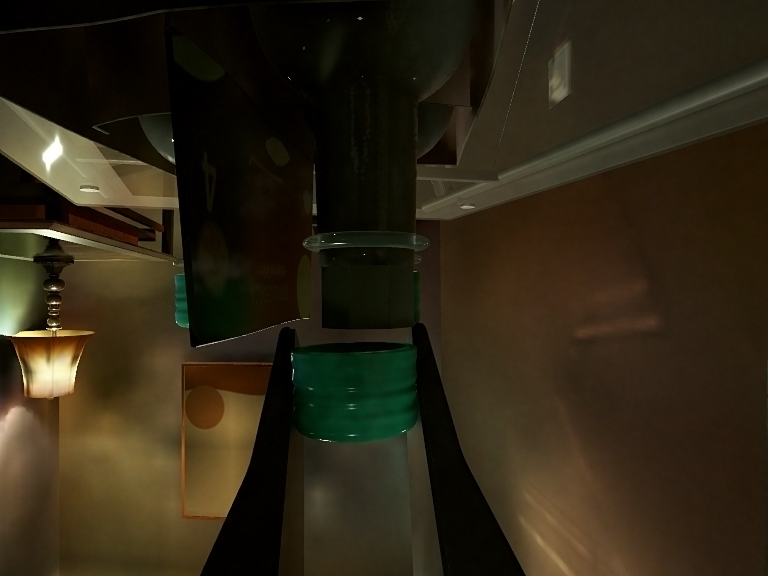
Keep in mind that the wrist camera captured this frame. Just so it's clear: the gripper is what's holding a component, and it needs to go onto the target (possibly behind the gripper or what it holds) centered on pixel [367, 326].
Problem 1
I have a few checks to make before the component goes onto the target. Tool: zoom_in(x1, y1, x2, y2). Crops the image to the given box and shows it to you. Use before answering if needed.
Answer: zoom_in(240, 290, 440, 490)
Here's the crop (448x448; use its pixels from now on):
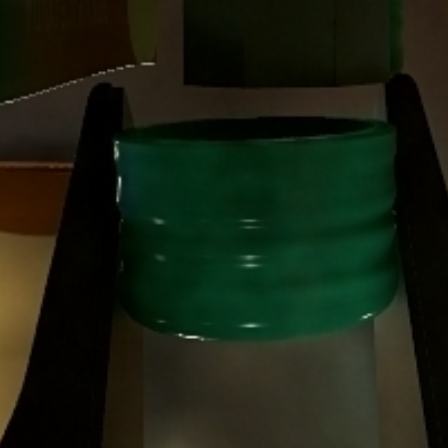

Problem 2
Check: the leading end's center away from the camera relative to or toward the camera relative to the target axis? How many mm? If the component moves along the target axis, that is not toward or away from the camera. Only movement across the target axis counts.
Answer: Hard to tell from this view: probably between 7 mm toward and 8 mm away. A closer look or another angle would help.

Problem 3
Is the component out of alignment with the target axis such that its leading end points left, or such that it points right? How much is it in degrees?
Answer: left, 1°

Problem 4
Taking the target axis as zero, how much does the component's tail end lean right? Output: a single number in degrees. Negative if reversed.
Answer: +1

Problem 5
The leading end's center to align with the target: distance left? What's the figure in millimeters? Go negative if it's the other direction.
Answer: -3
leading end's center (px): (255, 127)
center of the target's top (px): (284, 81)
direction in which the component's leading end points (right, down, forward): [-0.03, -1.00, 0.02]
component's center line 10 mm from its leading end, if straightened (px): (256, 237)
